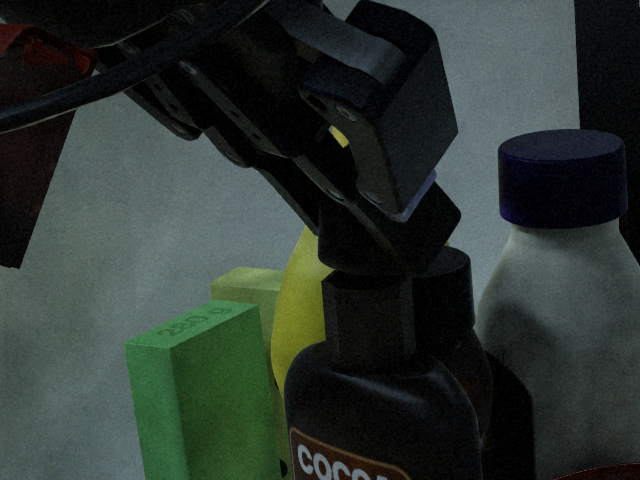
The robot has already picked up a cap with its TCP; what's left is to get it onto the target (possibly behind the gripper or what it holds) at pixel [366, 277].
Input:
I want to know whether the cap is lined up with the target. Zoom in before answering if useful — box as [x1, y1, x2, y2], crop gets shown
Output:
[300, 150, 490, 340]
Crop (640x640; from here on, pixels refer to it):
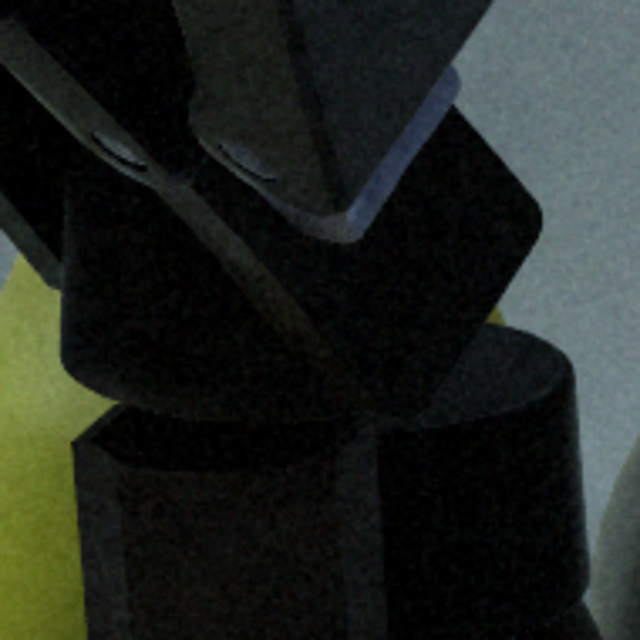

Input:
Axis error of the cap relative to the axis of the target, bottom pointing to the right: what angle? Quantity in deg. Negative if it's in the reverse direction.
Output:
-6.4

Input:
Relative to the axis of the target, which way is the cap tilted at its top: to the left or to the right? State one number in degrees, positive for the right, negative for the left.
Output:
6.4

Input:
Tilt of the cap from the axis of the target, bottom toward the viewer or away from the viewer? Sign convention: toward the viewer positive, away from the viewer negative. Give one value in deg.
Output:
-1.8

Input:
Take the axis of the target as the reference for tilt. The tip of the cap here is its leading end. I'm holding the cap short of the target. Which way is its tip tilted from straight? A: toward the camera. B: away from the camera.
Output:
B

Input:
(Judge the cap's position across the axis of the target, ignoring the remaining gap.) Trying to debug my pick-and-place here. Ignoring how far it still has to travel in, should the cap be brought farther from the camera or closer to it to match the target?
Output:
Farther

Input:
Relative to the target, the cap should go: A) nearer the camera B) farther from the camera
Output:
B
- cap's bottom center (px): [242, 364]
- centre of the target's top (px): [223, 429]
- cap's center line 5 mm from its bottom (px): [244, 307]
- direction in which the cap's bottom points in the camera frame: [-0.04, 0.94, 0.33]
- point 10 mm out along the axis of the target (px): [215, 316]
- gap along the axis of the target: 6.7 mm
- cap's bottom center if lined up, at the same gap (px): [217, 353]
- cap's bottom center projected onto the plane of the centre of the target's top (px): [247, 440]
